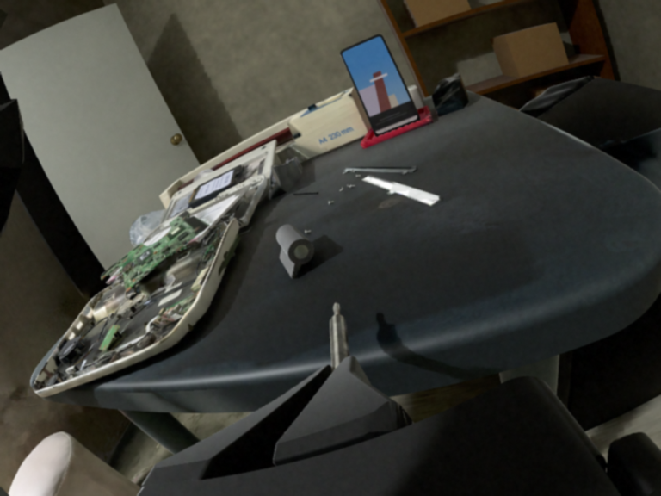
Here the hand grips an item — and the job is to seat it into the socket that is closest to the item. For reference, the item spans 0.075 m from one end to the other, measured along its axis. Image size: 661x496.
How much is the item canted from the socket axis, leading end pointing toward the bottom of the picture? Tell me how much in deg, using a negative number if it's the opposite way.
-5.1

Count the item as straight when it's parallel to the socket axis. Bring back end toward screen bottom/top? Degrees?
Toward screen top, 5.1°

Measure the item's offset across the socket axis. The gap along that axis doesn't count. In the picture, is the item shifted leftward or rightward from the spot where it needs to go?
It's shifted leftward.

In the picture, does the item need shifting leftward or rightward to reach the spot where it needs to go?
It needs shifting rightward.

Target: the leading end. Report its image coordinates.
[336, 303]

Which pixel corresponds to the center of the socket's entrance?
[301, 252]

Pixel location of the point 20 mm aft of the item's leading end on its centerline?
[338, 328]

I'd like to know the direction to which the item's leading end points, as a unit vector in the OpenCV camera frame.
[-0.03, -0.38, 0.93]

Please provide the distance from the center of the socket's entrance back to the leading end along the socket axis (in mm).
82.6 mm

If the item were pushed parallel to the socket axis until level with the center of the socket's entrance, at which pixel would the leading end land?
[296, 253]
